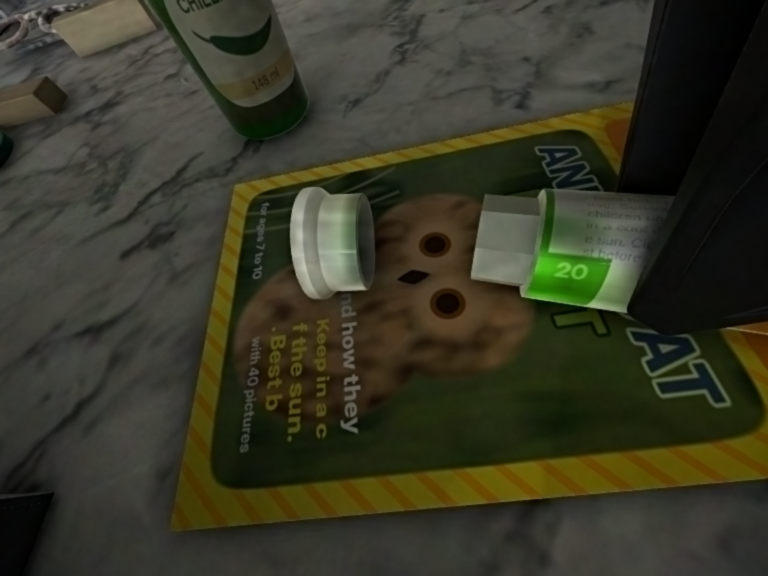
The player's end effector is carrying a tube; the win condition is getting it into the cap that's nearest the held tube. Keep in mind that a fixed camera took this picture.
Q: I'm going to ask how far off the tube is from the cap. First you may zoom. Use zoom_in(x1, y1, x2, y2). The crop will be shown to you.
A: zoom_in(320, 90, 730, 500)
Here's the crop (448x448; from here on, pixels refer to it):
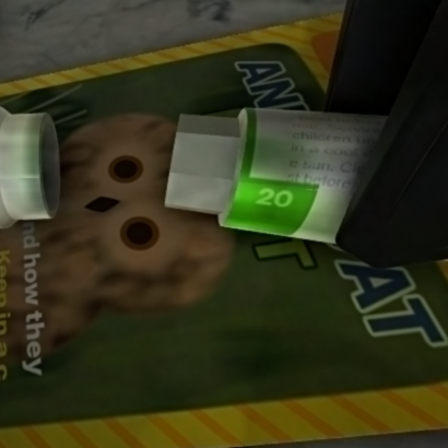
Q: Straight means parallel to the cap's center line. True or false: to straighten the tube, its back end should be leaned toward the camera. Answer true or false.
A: false
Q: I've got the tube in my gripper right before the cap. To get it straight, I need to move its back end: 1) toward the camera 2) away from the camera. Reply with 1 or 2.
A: 2
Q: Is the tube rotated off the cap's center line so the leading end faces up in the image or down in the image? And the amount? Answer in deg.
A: Up, 8.6°
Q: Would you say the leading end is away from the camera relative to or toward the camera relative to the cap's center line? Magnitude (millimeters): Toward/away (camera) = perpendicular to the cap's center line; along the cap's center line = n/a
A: Toward, 2 mm
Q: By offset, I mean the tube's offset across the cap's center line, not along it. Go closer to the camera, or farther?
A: Farther.
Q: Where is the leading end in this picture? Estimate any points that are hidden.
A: (171, 162)
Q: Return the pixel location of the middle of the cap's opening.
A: (51, 166)
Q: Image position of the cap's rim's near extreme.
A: (41, 167)
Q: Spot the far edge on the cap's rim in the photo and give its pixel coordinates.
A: (59, 166)
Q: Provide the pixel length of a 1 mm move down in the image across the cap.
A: 3.6
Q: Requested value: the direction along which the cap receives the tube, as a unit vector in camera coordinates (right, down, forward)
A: [-0.99, 0.02, 0.14]
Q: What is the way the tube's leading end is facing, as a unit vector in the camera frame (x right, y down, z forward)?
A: [-0.94, -0.16, 0.29]
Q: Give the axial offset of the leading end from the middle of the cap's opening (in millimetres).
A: 32 mm
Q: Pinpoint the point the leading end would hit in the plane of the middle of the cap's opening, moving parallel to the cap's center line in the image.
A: (49, 167)
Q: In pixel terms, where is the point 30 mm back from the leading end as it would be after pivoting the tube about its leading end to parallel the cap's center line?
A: (298, 157)
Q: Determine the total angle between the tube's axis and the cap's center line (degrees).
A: 13.3°
